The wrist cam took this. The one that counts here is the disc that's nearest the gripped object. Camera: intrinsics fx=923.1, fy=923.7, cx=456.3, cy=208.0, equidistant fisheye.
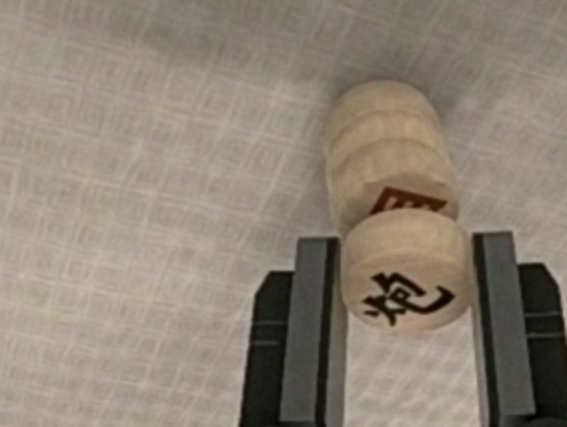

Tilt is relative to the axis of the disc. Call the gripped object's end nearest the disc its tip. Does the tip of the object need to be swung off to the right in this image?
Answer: No.

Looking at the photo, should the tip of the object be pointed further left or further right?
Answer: It should be pointed further left.
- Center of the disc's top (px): (399, 220)
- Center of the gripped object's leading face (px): (407, 249)
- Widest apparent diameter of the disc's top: 125 px
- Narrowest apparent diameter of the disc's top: 87 px
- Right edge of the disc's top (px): (460, 204)
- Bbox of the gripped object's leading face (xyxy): [342, 204, 473, 290]
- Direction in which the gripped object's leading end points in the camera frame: [-0.05, -0.73, 0.69]
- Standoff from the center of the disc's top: 7.4 mm
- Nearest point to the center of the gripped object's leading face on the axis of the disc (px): (406, 248)
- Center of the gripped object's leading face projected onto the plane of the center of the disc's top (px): (400, 221)
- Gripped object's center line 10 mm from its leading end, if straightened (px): (418, 291)
